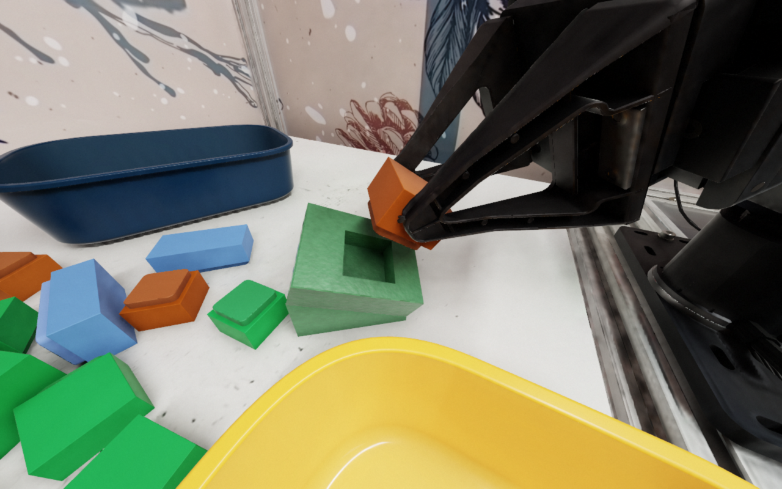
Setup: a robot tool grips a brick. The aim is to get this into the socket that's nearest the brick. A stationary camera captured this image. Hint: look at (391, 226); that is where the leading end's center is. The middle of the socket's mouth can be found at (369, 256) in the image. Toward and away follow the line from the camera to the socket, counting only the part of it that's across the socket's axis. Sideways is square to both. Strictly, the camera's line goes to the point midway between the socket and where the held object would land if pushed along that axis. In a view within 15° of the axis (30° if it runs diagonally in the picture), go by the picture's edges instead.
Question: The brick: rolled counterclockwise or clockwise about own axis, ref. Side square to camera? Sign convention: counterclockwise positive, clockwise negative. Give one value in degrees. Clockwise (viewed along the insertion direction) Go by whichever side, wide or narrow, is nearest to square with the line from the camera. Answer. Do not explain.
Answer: 32
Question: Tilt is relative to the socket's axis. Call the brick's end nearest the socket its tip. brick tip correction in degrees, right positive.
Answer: 4
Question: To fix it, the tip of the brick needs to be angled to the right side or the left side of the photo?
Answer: It needs to be angled to the right side.
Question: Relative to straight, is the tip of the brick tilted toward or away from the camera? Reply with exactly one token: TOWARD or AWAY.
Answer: TOWARD
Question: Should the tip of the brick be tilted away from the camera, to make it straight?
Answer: Yes
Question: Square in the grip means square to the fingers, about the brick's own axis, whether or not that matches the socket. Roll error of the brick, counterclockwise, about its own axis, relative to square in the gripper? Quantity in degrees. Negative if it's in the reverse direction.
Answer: 0
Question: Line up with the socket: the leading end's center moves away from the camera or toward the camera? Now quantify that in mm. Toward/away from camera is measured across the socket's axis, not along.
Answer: Away, 7.5 mm
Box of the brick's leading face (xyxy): [366, 200, 418, 252]
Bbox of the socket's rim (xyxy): [342, 230, 395, 283]
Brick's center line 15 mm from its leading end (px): (410, 203)
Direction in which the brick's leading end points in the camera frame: [-0.57, 0.68, 0.46]
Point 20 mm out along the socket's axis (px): (382, 238)
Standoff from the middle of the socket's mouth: 38.5 mm
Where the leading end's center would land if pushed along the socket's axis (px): (365, 264)
